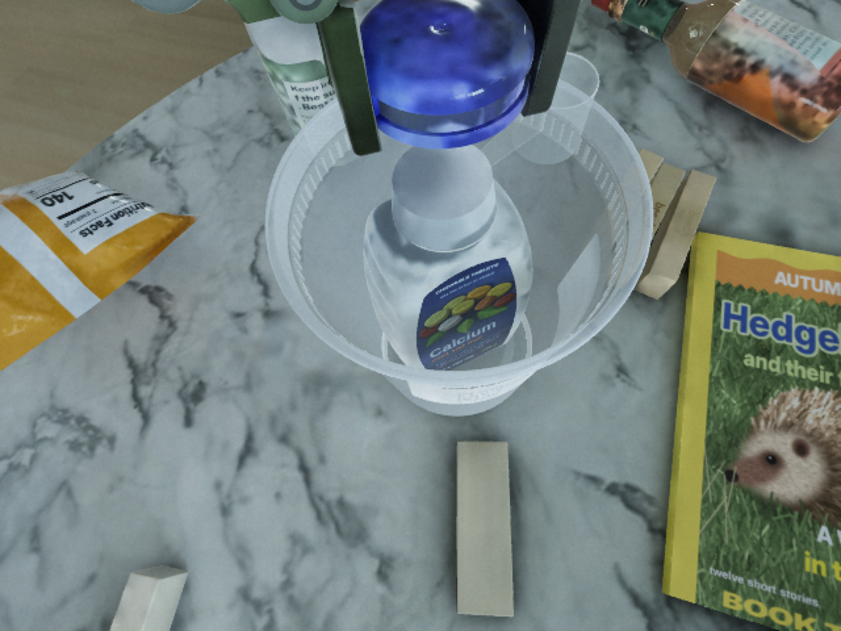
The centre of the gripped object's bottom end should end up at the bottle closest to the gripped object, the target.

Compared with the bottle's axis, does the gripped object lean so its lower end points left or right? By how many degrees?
0.2° left
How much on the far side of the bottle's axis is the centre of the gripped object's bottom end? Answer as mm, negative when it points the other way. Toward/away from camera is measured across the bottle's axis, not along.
+2.1
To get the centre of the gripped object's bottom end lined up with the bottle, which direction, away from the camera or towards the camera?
Towards
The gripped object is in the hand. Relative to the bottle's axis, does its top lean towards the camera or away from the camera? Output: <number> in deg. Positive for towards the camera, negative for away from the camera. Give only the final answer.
-3.9
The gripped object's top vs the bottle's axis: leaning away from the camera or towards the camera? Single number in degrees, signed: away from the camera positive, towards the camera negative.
+3.9
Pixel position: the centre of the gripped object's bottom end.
x=444, y=88
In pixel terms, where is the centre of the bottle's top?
x=441, y=177
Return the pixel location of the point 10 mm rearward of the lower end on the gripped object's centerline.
x=443, y=49
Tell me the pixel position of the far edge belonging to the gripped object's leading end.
x=441, y=37
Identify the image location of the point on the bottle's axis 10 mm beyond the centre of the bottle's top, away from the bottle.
x=440, y=153
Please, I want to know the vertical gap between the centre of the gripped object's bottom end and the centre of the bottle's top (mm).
30.0
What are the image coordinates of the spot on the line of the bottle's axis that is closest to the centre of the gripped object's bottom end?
x=437, y=95
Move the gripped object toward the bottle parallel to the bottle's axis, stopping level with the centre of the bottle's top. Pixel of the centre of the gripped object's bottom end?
x=447, y=171
